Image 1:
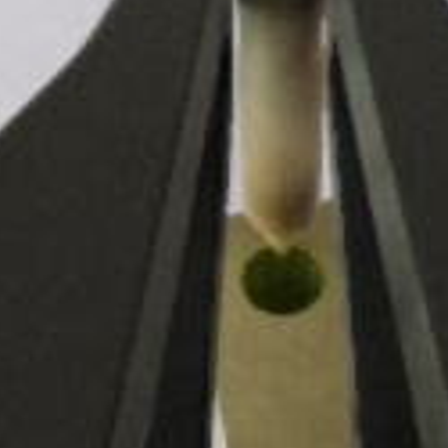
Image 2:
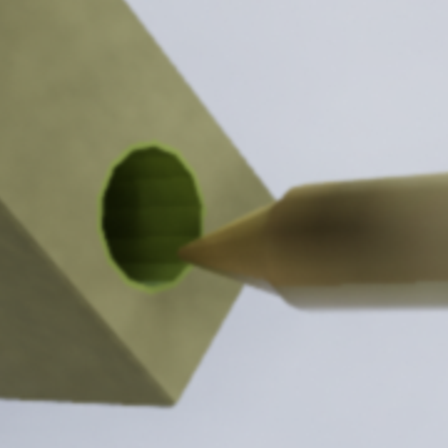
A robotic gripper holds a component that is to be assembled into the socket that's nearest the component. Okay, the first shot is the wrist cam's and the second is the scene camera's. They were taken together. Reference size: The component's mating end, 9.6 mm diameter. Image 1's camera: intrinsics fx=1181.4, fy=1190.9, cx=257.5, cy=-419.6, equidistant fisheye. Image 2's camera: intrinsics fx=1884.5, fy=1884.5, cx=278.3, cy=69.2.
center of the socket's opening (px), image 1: (283, 279)
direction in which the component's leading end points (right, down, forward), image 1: [0.02, 0.87, 0.49]
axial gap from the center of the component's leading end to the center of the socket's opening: 0.7 mm
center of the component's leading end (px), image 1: (282, 252)
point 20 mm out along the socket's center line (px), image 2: (351, 207)
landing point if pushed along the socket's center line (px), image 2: (176, 254)
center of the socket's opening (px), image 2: (153, 216)

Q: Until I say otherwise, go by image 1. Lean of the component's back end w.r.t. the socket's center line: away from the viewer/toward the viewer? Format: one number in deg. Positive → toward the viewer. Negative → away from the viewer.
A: 1
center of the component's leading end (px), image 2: (182, 254)
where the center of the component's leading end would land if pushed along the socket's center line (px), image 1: (282, 254)
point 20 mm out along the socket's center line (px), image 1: (282, 202)
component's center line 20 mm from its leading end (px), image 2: (379, 244)

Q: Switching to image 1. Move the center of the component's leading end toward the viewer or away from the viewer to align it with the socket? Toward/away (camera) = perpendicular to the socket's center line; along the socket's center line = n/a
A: toward

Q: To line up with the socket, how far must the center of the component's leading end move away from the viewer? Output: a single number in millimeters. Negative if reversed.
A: -3.9
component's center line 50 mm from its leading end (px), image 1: (279, 20)
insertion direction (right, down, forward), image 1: [0.02, 0.88, 0.48]

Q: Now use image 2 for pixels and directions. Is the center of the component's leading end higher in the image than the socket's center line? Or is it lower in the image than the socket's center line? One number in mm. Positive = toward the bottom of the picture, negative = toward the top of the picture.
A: 3.0
